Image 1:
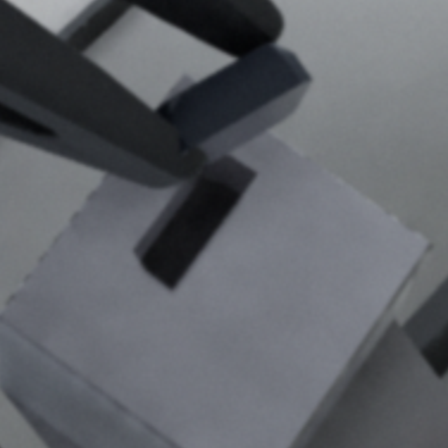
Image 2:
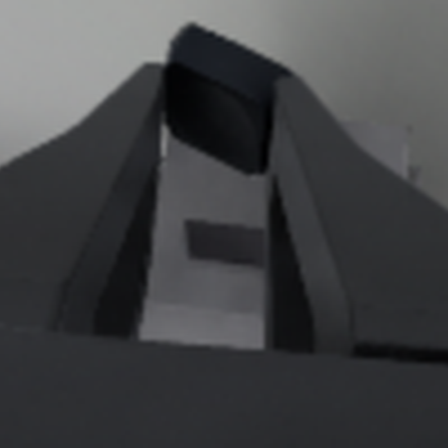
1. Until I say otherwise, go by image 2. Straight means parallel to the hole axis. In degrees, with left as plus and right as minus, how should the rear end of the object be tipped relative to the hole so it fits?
+5.2°
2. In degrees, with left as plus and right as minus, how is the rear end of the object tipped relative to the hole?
-5.2°
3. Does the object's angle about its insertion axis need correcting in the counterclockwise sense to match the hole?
Yes.
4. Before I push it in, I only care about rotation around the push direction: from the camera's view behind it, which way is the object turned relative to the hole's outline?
Clockwise
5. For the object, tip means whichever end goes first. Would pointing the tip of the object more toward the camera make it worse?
Yes
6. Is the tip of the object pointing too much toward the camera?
Yes
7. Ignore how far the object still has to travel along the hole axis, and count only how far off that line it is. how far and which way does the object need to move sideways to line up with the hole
1.8 mm right
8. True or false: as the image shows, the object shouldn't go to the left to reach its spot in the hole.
True
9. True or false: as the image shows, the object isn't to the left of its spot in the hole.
False
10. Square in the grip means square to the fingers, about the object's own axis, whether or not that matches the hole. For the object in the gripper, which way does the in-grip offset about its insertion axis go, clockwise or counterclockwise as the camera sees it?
clockwise
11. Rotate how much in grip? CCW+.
+28.7°
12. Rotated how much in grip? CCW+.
-28.7°
